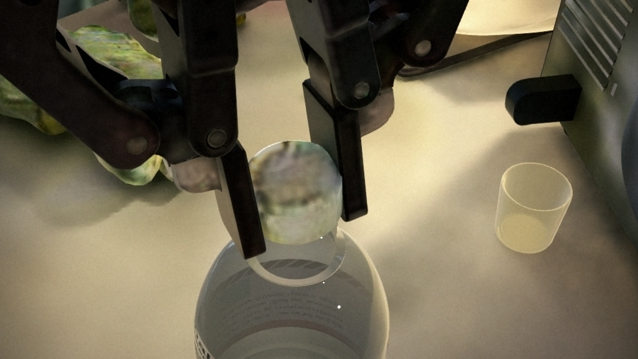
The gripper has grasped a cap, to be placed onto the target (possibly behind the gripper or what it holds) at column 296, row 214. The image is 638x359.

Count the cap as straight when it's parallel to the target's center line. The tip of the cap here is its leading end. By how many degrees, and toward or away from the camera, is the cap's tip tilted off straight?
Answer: 6 degrees, away from the camera.

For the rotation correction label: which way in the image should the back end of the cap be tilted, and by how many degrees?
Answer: Right, 4°

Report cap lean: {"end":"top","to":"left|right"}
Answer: {"end":"top","to":"left"}
